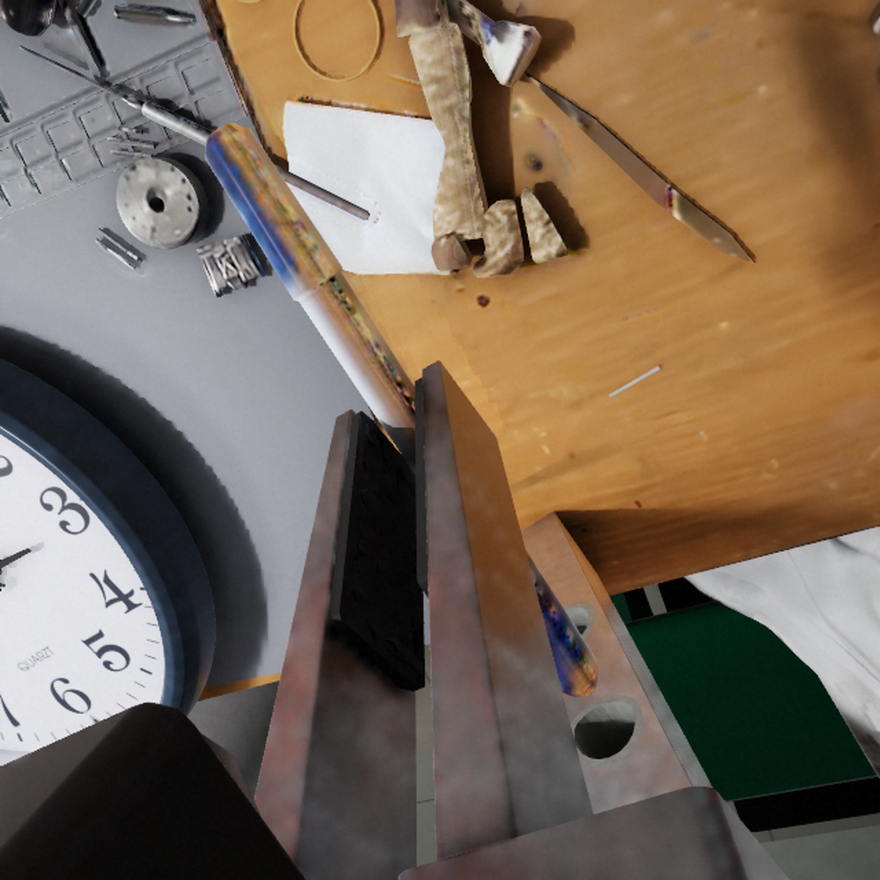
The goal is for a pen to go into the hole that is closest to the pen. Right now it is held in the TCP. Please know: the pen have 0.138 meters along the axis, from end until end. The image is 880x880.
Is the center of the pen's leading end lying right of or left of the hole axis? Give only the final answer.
right

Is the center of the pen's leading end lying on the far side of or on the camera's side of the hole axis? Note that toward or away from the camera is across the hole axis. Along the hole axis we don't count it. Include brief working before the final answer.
Leading end at (582, 685), hole at (603, 728)
Gap along the axis ≈ 24.3 mm
Pushed straight in, it lands at (632, 752)
Its miss has a component of 36.7 px towards the camera
Scale that way ≈ 3.09 px/mm
Offset = 36.7 / 3.09 = 11.9 mm
Answer: camera's side

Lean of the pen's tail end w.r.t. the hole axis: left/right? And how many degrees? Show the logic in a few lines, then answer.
Leading end at (582, 685)
50 mm back along its center line: (474, 520)
If it were straight, that would be at (463, 526)
The difference has a component of 12.1 px right
At about 4.69 px/mm, that's 12.1 / 4.69 = 2.6 mm
Its tail end leans asin(2.6 / 50) = 3° that way, so its leading end points left
Answer: 3 degrees right
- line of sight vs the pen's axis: 50 degrees
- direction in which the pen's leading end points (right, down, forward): [0.52, 0.81, 0.28]
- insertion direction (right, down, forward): [0.57, 0.78, 0.27]
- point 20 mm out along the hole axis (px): (564, 676)
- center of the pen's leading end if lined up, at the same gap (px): (555, 664)
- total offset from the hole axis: 12.1 mm
